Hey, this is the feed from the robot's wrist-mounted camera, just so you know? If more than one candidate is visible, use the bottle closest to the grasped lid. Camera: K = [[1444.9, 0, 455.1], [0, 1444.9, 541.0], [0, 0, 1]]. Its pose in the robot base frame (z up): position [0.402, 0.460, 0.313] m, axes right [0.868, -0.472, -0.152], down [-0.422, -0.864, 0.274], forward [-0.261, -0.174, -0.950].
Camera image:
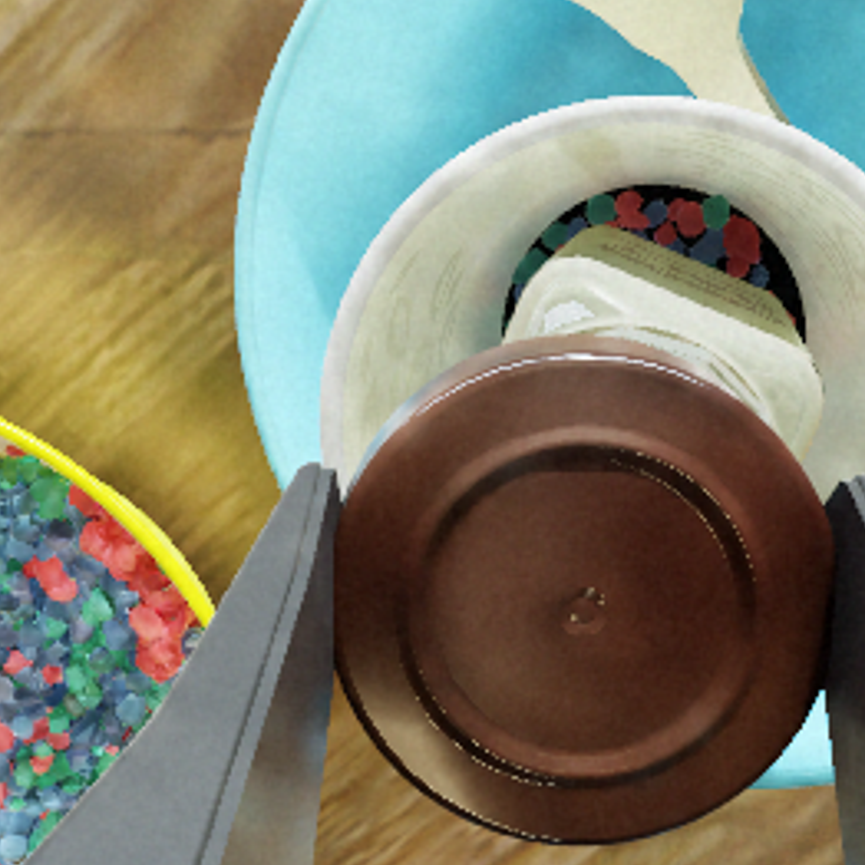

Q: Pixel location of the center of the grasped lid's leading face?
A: (572, 574)
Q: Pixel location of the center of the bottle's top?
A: (618, 505)
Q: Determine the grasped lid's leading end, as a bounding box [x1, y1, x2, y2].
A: [334, 335, 811, 795]
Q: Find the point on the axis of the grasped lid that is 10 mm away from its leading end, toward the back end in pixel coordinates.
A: (580, 606)
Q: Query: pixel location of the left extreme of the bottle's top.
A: (452, 499)
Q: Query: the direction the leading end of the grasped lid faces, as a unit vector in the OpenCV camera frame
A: [0.01, -0.25, 0.97]
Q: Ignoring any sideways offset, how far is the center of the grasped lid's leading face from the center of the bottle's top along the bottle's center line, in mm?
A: Hard to tell when looking along the axis: roughly 27 to 45 mm. A look from the side would help.
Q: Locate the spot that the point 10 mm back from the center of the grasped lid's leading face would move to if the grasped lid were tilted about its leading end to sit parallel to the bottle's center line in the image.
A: (563, 608)
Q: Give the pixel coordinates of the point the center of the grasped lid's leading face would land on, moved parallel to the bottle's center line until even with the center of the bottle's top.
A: (595, 486)
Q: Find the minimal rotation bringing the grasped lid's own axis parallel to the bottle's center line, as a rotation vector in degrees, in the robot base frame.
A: [-2, -8, 0]
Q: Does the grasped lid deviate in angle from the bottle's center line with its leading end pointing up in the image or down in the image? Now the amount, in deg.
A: 2 deg down
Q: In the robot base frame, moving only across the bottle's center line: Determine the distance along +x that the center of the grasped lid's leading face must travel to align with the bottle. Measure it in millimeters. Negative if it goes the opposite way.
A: +1.4
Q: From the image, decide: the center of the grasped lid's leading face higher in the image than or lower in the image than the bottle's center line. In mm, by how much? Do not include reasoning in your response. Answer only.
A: 2.2 mm higher
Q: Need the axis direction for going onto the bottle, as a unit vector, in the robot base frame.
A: [0.00, 0.00, -1.00]
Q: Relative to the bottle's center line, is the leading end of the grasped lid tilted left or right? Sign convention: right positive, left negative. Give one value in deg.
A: -8
